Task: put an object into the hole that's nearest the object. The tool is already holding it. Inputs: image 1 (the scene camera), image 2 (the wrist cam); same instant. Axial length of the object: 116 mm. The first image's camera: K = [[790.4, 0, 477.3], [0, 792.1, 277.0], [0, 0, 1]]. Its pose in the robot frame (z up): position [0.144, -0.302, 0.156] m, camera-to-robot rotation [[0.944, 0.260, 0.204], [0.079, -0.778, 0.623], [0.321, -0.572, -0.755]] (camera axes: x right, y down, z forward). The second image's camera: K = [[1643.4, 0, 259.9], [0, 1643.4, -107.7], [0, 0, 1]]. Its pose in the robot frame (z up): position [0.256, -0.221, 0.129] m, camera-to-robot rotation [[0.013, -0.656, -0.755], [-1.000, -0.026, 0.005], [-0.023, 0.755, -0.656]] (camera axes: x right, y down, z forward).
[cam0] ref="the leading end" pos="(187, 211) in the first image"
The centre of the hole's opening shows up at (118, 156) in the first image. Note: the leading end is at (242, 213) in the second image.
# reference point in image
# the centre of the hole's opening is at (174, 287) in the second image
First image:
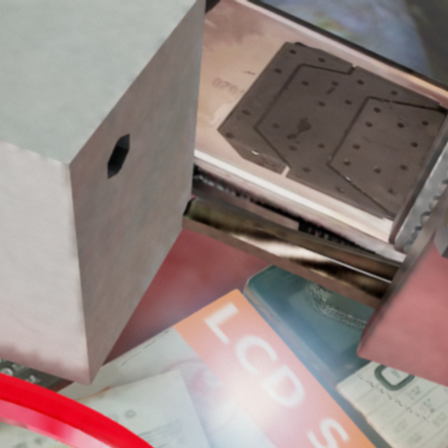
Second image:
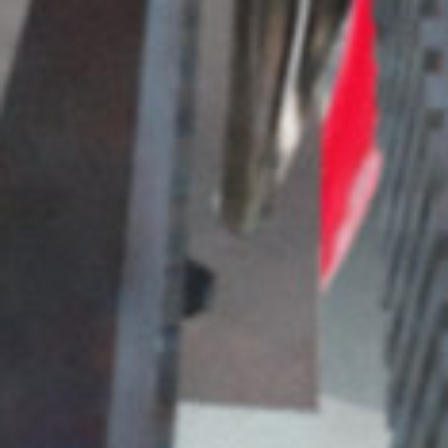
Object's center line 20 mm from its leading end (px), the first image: (307, 253)
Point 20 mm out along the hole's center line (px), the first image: (239, 199)
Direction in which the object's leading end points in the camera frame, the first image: [-0.93, -0.33, -0.15]
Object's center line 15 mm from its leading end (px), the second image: (258, 123)
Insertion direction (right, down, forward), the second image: [-0.12, 0.65, 0.75]
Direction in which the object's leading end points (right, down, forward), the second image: [-0.10, 0.66, 0.75]
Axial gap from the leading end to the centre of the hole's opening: 13.4 mm
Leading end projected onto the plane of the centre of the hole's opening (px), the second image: (227, 281)
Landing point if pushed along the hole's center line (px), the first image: (103, 181)

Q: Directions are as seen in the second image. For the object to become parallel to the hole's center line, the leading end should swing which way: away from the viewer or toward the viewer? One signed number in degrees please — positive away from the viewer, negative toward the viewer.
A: 0

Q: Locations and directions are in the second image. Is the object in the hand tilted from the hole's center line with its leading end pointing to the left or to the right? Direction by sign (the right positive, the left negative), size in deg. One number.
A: +1

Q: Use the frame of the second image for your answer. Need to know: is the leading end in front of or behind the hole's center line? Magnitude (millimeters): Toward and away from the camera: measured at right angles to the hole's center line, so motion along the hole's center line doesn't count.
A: 1.6 mm behind

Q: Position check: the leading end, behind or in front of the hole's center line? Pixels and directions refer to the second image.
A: Behind

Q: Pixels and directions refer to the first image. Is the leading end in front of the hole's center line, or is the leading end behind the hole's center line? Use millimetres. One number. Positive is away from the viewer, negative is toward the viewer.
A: -2.4
